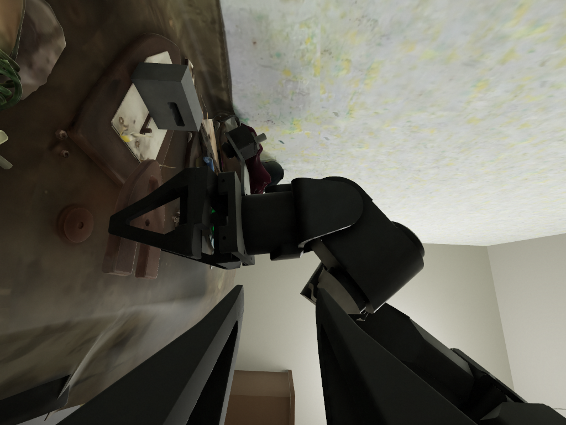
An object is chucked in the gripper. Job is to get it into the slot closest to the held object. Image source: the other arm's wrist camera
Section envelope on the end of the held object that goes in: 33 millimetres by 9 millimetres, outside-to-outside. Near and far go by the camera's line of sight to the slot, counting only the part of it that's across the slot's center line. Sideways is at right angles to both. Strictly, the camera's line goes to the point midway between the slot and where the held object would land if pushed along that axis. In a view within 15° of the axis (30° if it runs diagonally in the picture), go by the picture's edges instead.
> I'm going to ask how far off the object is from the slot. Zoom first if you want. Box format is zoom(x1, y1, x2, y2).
zoom(0, 50, 260, 310)
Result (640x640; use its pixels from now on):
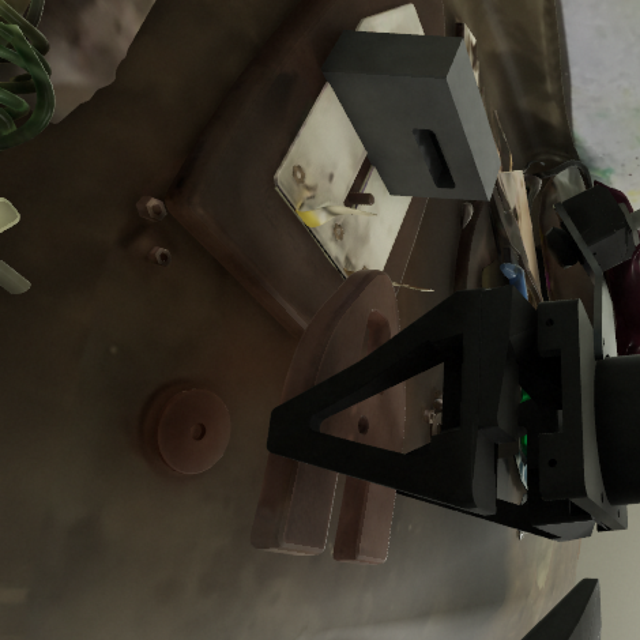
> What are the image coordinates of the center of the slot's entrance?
(435, 160)
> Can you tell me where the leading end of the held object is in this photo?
(378, 273)
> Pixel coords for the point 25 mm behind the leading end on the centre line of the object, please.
(368, 325)
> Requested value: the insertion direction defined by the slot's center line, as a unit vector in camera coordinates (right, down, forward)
[0.04, -0.87, 0.49]
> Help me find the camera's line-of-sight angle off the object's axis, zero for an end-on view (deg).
61
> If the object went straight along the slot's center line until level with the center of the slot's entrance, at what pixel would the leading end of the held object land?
(425, 155)
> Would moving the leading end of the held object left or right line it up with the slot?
Right
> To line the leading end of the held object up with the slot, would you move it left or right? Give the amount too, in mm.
4.5 mm right
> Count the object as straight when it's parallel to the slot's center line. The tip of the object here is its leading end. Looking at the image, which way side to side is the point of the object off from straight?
Left
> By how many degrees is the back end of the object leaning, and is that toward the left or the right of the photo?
9°, toward the right.
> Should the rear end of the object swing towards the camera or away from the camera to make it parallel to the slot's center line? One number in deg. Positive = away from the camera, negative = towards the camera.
-5
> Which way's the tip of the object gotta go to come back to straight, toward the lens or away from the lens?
Away
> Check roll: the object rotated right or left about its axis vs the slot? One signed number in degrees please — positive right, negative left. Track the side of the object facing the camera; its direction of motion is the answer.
0
